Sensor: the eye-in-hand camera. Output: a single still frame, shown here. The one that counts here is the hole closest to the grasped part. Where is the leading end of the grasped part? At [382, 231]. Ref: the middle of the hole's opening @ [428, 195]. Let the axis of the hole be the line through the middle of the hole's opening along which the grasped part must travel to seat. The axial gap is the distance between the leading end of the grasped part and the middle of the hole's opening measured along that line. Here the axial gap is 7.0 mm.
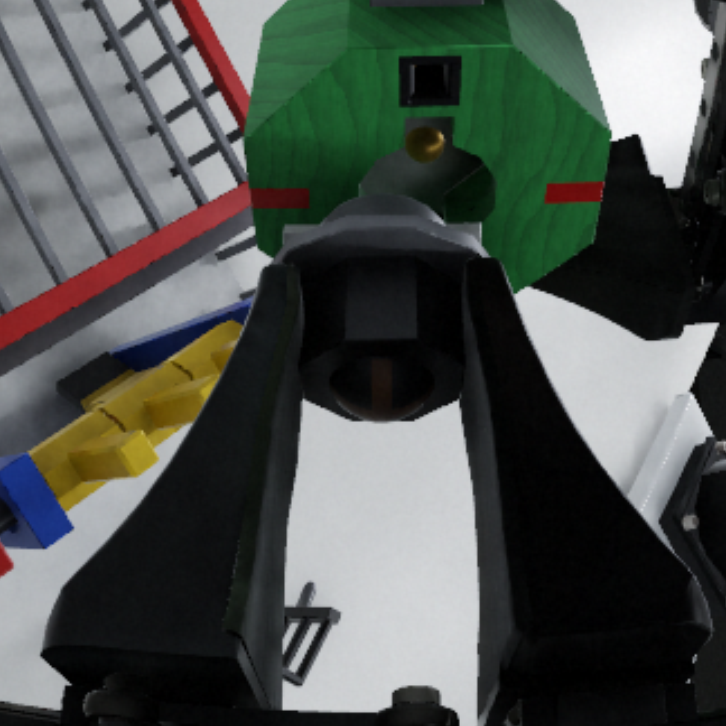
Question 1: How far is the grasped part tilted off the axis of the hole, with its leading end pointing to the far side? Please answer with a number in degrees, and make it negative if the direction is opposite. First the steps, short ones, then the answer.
Leading end at [382, 231]
30 mm back along its center line: [382, 373]
If it were straight, that would be at [382, 363]
The difference has a component of 11.0 px to the far side
At about 3.75 px/mm, that's 11.0 / 3.75 = 2.9 mm
Its back end leans asin(2.9 / 30) = 6° that way, so its leading end points to the near side
=> -6
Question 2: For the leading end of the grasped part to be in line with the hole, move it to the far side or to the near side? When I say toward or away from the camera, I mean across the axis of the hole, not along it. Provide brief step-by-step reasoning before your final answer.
Leading end at [382, 231], hole at [428, 195]
Gap along the axis ≈ 7.0 mm
Pushed straight in, it lands at [382, 205]
Its miss has a component of 8.0 px to the far side
Scale that way ≈ 3.96 px/mm
Offset = 8.0 / 3.96 = 2.0 mm
=> Near side
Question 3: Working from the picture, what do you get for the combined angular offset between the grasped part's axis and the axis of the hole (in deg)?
6
